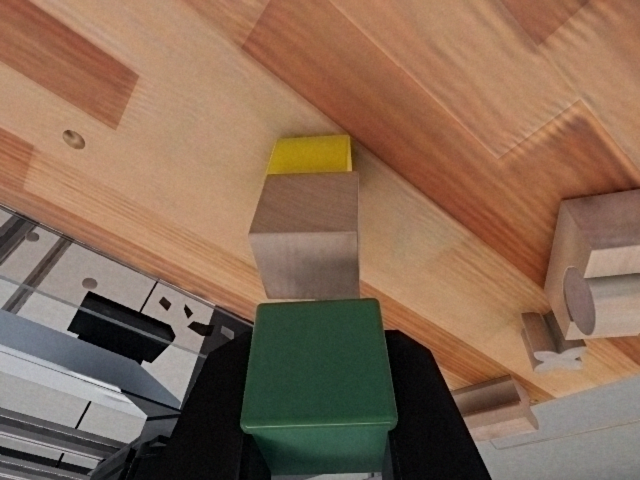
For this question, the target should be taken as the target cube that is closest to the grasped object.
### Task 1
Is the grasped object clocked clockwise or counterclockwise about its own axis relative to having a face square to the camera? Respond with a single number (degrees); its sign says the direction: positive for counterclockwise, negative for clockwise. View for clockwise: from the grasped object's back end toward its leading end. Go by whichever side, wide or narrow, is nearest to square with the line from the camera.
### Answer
3
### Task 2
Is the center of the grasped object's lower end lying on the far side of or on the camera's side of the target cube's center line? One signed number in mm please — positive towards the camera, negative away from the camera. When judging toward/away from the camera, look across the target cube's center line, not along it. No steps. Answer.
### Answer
-1.8
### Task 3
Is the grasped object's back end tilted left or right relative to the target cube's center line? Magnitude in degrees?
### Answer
5° right
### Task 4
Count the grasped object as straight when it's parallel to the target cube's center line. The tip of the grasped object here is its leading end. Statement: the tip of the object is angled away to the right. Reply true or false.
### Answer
false
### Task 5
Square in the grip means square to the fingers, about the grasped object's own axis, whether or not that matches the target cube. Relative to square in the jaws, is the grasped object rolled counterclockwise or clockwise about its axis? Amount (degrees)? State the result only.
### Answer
0°
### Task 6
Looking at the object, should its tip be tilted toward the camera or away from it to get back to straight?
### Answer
toward
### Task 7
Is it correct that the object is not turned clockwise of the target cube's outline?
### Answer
No
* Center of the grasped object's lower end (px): (321, 333)
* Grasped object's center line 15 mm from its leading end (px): (321, 389)
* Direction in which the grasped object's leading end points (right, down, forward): [-0.01, -0.68, 0.73]
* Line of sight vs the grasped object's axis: 57°
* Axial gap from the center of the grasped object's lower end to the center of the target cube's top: 19.0 mm
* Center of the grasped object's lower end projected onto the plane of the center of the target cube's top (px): (326, 277)
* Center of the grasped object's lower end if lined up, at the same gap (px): (299, 327)
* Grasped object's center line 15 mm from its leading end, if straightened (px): (315, 390)
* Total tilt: 5°
